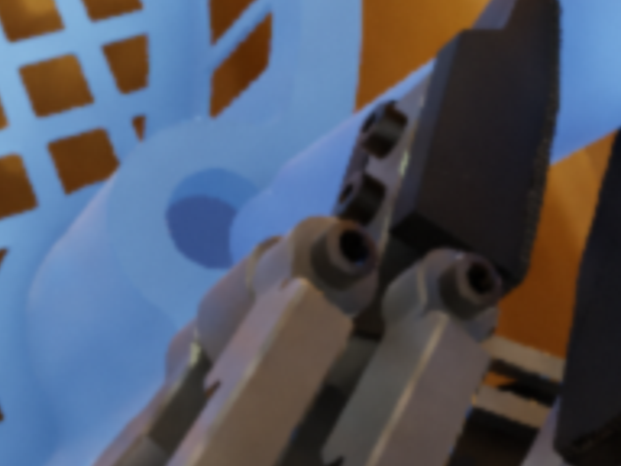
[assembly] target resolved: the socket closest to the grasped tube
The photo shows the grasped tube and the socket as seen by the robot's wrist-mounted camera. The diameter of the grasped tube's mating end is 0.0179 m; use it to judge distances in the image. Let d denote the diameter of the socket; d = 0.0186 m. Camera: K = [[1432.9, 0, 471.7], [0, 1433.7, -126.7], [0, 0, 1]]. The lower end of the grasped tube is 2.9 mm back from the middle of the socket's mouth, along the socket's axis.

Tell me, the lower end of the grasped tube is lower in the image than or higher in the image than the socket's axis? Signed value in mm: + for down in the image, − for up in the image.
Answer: 4.7

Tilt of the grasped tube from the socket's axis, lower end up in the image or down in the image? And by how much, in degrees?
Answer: 4° up

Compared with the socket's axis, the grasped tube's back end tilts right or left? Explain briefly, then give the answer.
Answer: Lower end at [274, 245]
50 mm back along its center line: [416, 156]
If it were straight, that would be at [366, 121]
The difference has a component of 54.4 px right
At about 6.37 px/mm, that's 54.4 / 6.37 = 8.5 mm
Its back end leans asin(8.5 / 50) = 10° that way, so its lower end points left
Final answer: right

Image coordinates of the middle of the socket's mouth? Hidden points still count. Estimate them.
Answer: [218, 218]

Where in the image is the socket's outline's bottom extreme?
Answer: [213, 269]

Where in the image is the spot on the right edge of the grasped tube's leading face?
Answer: [320, 255]

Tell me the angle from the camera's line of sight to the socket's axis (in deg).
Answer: 26

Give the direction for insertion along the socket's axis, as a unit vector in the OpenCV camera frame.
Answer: [-0.38, 0.56, 0.74]

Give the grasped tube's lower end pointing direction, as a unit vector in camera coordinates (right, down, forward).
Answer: [-0.53, 0.45, 0.72]

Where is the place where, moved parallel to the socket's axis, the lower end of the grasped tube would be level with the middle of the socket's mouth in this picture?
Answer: [269, 251]

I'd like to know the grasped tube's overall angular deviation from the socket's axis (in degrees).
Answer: 11
